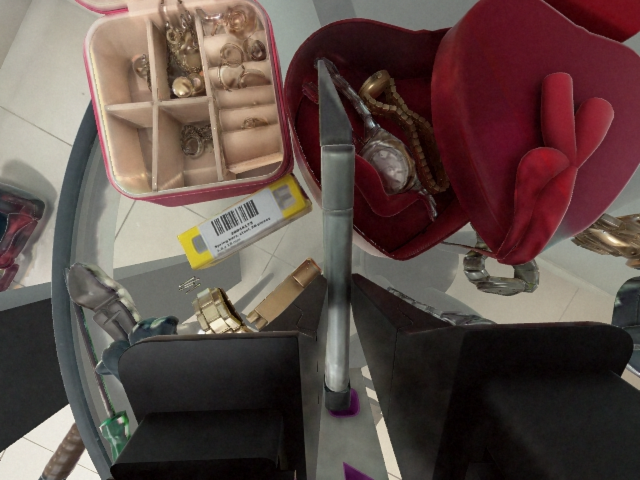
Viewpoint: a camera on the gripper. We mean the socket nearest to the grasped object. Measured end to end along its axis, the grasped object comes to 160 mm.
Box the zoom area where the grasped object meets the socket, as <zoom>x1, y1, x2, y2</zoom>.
<zoom>280, 330, 400, 450</zoom>
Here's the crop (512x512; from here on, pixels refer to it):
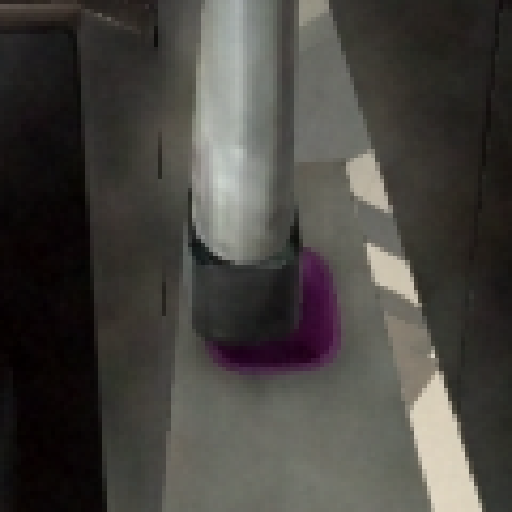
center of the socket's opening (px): [269, 305]
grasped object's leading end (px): [242, 296]
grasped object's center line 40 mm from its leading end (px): [243, 57]
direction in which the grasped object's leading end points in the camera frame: [0.02, 0.94, 0.33]
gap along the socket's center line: 1.8 mm
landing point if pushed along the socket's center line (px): [242, 306]
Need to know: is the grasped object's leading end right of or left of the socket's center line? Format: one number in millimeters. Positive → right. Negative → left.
-3.6
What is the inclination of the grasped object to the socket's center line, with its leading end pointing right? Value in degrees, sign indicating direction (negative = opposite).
-1
